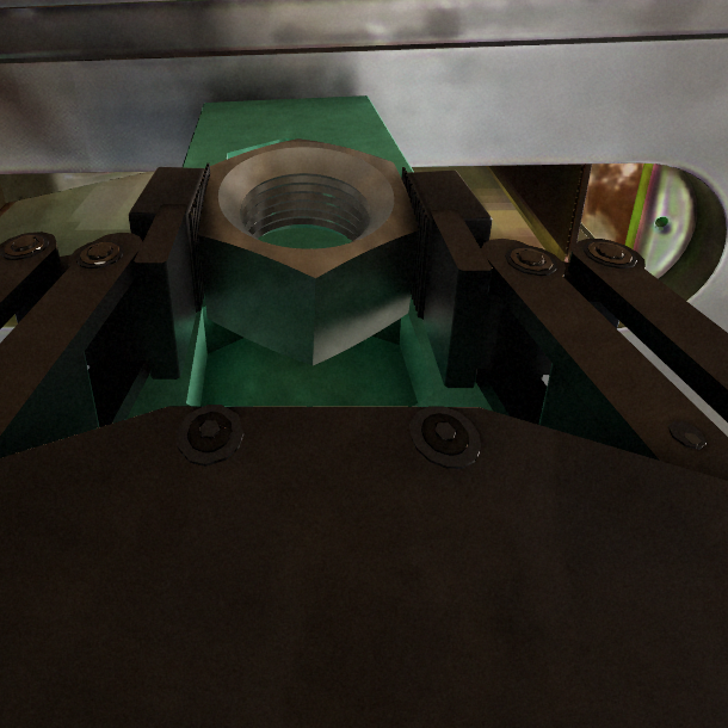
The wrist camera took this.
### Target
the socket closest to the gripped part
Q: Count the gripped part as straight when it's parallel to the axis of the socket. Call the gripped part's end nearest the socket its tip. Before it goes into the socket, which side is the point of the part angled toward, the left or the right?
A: It's angled toward the left.
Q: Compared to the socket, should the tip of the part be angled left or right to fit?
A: Right.
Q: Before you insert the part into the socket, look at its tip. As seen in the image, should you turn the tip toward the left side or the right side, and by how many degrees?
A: The right side, 2 degrees
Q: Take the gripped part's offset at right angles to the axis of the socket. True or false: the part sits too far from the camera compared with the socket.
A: True
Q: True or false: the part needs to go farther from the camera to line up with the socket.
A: False
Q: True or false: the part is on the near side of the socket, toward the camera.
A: False
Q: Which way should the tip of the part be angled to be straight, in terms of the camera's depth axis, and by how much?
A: Toward the camera, 7°
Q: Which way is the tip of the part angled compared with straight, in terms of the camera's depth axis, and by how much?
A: Away from the camera, 7°
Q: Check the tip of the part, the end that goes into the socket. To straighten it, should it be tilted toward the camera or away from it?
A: Toward the camera
